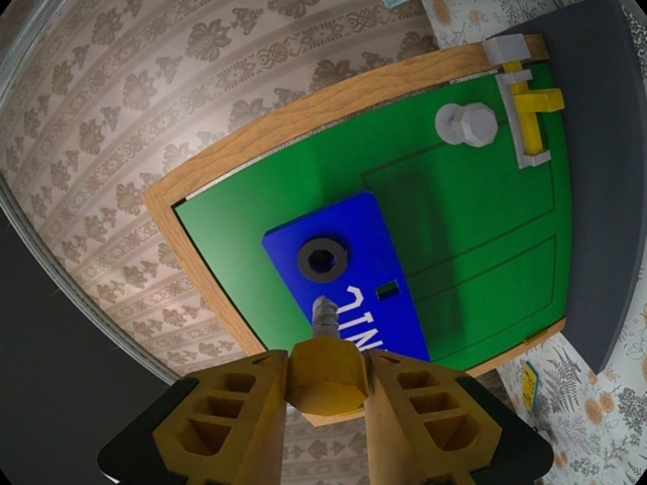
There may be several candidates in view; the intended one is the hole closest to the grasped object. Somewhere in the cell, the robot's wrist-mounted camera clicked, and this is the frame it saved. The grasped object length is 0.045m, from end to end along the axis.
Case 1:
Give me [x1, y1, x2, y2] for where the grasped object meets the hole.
[200, 210, 390, 400]
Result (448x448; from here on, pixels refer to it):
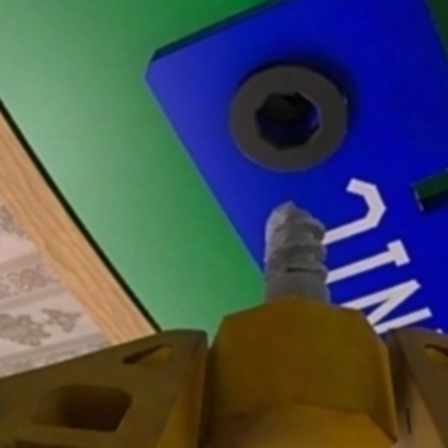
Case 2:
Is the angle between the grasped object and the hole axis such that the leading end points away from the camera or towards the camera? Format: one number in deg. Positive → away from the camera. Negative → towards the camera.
-6
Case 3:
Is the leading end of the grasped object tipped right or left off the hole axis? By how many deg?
0°
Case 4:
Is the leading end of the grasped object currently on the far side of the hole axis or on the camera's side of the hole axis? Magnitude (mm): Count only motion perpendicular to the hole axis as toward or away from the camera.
8 mm to the far side
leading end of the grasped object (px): (295, 219)
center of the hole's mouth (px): (288, 121)
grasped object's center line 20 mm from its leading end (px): (296, 307)
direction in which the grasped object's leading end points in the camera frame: [0.00, -0.50, 0.87]
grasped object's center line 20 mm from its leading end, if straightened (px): (295, 297)
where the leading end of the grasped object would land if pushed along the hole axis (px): (295, 156)
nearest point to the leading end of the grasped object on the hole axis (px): (287, 181)
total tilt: 6°
